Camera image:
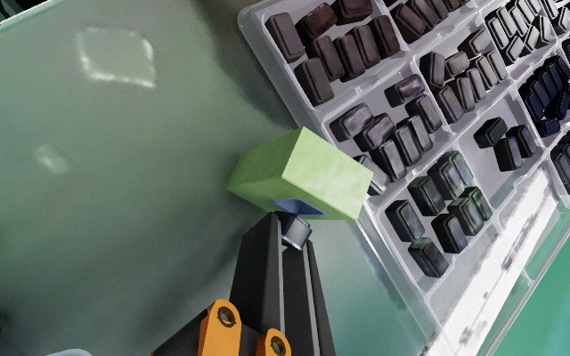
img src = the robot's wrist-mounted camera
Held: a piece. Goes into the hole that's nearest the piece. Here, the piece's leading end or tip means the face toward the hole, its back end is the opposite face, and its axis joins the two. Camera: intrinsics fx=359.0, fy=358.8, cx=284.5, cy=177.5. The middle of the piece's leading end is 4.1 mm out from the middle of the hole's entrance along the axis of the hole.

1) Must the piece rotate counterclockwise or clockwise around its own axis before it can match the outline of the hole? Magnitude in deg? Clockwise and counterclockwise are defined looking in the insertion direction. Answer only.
counterclockwise, 2°
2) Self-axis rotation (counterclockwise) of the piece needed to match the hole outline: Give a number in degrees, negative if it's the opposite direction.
2
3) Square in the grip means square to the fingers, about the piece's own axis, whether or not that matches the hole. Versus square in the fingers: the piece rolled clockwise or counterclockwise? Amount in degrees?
counterclockwise, 1°
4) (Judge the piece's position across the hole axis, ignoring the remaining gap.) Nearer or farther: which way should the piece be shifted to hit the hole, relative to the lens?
Nearer
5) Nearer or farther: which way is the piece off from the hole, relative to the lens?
Farther
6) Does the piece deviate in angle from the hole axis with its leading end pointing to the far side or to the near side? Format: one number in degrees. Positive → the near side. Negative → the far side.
0
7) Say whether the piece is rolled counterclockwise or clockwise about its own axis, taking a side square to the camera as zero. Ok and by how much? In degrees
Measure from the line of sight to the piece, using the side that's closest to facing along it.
clockwise, 26°
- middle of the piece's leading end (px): (292, 217)
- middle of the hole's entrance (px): (296, 207)
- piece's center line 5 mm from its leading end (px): (286, 225)
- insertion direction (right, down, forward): [0.38, -0.88, 0.29]
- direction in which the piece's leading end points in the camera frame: [0.51, -0.81, 0.28]
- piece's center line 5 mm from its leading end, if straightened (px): (288, 226)
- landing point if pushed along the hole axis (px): (295, 210)
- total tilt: 9°
